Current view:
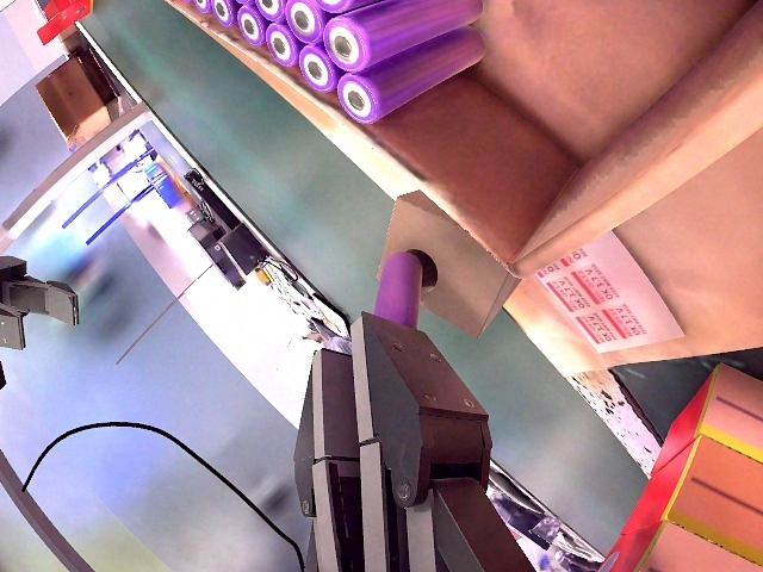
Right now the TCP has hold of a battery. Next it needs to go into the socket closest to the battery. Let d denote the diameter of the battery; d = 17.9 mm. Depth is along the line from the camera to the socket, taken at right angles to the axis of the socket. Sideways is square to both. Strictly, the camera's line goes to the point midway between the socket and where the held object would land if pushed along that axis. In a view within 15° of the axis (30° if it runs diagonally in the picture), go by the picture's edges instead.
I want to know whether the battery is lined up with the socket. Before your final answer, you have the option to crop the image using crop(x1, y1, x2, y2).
crop(290, 180, 460, 350)
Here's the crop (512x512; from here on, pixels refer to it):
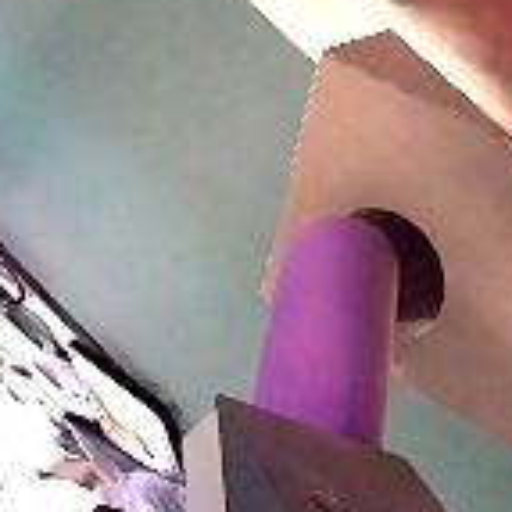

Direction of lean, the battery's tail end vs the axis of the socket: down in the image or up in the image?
down

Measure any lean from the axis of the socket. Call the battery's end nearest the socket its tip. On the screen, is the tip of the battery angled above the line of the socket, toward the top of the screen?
Yes

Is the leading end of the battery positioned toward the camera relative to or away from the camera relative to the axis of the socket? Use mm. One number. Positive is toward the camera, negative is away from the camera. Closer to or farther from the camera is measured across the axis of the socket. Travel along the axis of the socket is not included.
-1.3

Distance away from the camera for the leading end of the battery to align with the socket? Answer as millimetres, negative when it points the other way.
-1.3

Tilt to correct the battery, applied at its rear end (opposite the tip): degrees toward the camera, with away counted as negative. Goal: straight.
-11°
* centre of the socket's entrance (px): [382, 275]
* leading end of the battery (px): [340, 261]
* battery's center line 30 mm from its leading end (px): [319, 397]
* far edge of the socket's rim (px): [336, 303]
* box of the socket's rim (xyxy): [324, 208, 445, 339]
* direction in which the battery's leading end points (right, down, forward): [0.14, -0.64, 0.76]
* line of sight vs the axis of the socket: 37 degrees
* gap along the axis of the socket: 5.4 mm
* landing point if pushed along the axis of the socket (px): [359, 250]
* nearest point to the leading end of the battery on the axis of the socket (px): [365, 286]
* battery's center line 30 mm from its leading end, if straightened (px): [220, 334]
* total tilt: 30 degrees
